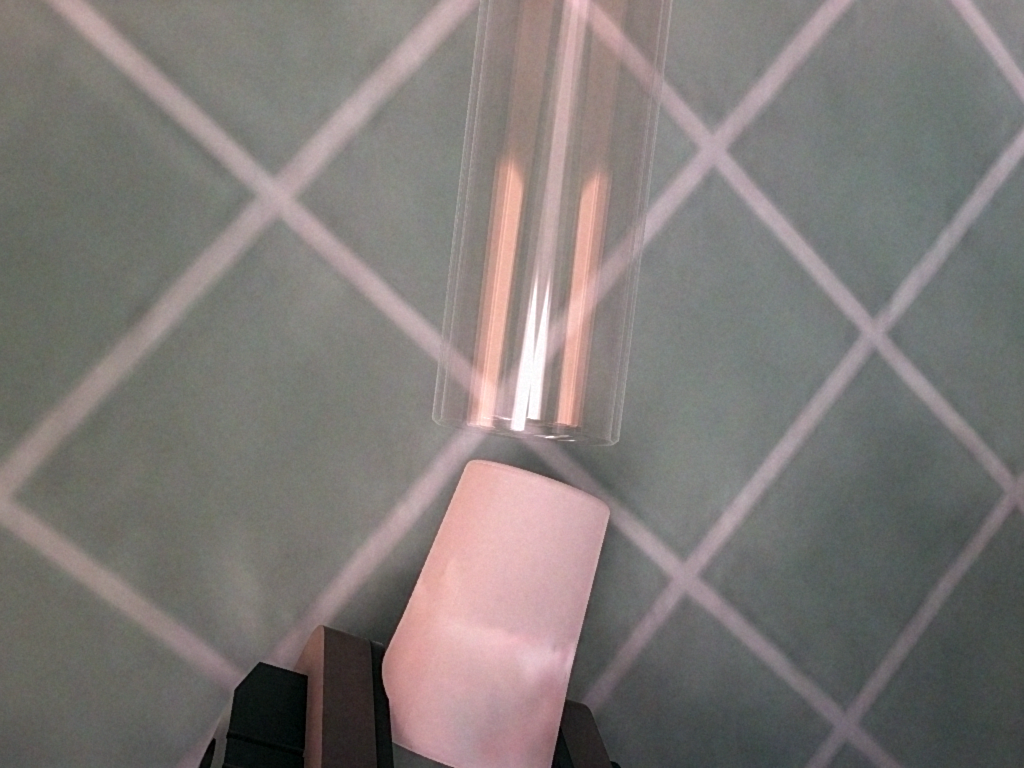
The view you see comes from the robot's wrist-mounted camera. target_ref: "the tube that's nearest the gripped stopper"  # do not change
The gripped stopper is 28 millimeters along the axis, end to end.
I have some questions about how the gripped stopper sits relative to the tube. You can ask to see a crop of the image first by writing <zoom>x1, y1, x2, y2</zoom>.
<zoom>300, 250, 790, 740</zoom>
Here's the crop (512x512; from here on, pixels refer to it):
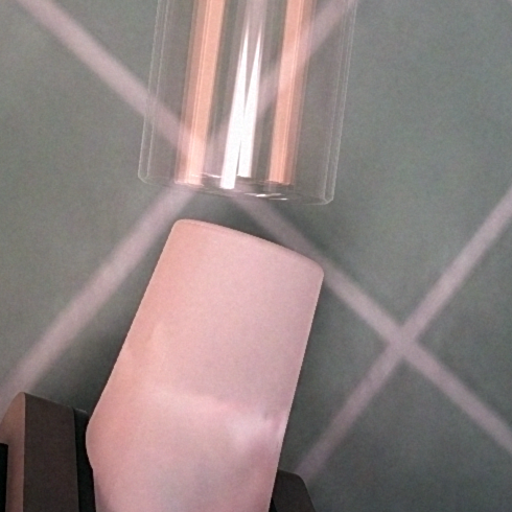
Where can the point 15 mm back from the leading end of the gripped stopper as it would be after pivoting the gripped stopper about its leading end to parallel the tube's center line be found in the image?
[232, 389]
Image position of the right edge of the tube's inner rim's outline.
[324, 200]
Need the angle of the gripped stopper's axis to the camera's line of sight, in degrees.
83.6
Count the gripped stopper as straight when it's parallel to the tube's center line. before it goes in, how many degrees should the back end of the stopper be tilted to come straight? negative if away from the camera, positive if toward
-13.8°
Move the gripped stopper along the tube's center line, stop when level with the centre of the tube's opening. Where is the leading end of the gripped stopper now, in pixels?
[256, 192]
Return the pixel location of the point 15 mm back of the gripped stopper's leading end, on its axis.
[202, 388]
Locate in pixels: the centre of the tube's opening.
[235, 189]
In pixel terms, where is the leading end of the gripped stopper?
[250, 243]
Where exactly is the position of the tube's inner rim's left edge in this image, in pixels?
[146, 178]
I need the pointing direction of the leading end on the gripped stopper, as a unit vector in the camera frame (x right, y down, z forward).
[0.32, -0.93, 0.20]
